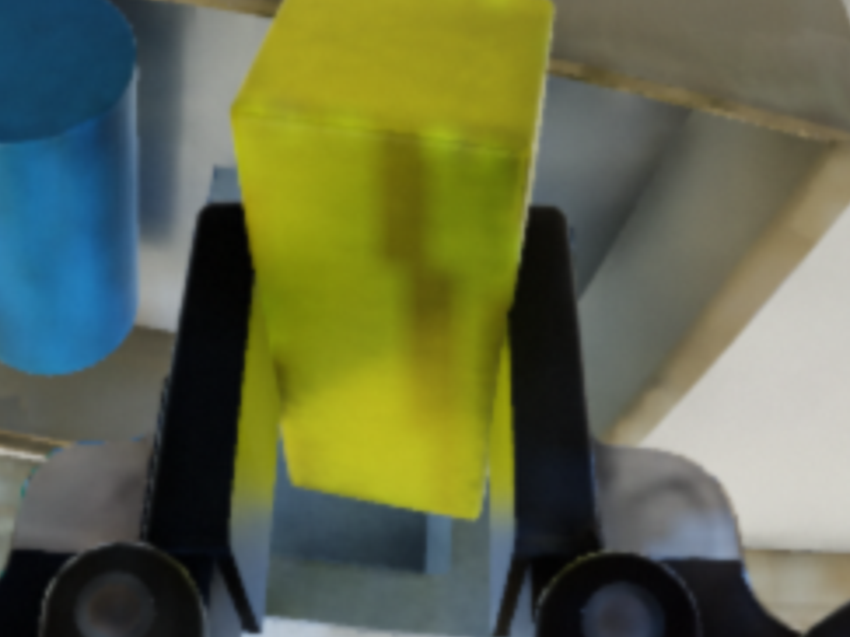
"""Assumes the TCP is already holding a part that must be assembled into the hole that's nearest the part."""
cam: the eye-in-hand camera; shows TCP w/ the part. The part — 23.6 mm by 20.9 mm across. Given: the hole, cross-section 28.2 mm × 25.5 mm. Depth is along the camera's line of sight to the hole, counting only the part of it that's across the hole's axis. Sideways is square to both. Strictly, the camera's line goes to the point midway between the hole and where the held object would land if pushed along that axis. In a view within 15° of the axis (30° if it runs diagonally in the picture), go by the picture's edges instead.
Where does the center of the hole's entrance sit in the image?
(353, 476)
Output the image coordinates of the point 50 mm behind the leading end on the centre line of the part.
(401, 137)
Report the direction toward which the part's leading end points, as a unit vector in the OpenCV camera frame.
[0.02, 0.64, 0.76]
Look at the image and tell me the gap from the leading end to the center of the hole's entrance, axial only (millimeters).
13.9 mm
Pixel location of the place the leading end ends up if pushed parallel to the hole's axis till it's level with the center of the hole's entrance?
(379, 475)
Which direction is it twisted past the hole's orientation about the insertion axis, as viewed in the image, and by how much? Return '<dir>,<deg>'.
clockwise,9
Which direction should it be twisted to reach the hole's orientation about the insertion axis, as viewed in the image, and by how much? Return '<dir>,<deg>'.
counterclockwise,9
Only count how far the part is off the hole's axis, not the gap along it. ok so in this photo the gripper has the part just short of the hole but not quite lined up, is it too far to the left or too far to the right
too far to the right
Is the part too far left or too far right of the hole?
right
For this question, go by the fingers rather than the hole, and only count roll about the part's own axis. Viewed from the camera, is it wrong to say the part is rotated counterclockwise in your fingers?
Yes
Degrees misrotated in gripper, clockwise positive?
+11°
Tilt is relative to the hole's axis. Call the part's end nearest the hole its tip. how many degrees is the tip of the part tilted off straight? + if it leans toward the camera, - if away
+2°
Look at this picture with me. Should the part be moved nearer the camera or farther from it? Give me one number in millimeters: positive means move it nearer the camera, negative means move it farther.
+1.8 mm
